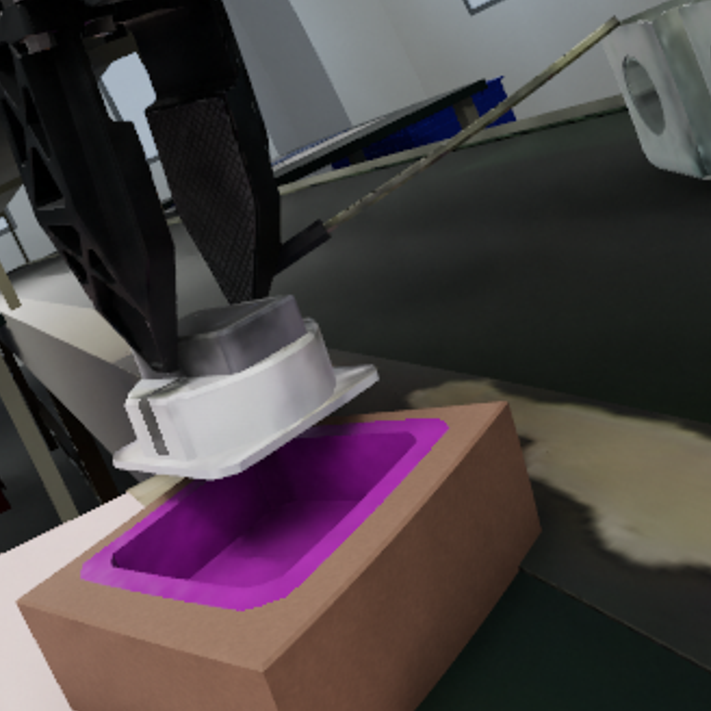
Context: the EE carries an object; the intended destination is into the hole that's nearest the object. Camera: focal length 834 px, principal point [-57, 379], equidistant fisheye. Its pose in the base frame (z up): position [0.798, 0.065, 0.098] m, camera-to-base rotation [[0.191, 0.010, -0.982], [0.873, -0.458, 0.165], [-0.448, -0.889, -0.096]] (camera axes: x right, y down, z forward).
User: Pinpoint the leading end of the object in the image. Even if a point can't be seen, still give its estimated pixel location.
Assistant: [246, 427]
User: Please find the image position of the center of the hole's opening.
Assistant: [262, 501]
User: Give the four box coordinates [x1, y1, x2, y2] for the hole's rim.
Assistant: [96, 429, 428, 592]
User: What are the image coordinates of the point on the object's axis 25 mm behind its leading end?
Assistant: [209, 324]
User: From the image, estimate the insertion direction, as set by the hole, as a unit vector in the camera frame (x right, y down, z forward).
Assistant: [0.45, 0.89, 0.10]
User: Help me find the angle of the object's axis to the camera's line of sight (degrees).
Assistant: 74
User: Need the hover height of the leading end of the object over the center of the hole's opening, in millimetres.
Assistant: 6.3
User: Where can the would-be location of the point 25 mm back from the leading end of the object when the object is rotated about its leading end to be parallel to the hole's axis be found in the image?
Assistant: [203, 326]
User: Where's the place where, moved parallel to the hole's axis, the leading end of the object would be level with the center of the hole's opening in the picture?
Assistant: [256, 451]
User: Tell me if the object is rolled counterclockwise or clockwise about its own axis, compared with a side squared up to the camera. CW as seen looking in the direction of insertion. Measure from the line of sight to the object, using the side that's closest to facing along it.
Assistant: Counterclockwise
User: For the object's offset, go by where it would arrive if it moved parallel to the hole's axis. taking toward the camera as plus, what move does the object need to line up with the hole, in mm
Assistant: +28.5 mm
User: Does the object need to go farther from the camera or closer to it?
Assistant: Closer to the camera, by 28.5 mm.
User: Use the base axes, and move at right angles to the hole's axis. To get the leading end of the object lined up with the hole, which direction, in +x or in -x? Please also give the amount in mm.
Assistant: 24.1 mm +x
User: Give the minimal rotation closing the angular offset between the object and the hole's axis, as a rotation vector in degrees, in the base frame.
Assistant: [3, -1, 0]
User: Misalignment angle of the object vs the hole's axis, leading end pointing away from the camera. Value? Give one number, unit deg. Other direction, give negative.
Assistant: -1
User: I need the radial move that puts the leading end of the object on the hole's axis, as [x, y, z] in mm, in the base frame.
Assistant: [24.1, -15.5, 0.0]
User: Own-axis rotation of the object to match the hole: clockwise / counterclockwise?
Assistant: Counterclockwise
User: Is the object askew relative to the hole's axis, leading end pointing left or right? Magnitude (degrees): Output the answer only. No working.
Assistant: 3° left
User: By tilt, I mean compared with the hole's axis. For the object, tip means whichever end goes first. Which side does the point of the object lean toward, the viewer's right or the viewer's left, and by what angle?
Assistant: The viewer's left, 3°
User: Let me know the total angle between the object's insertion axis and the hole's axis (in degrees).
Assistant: 3
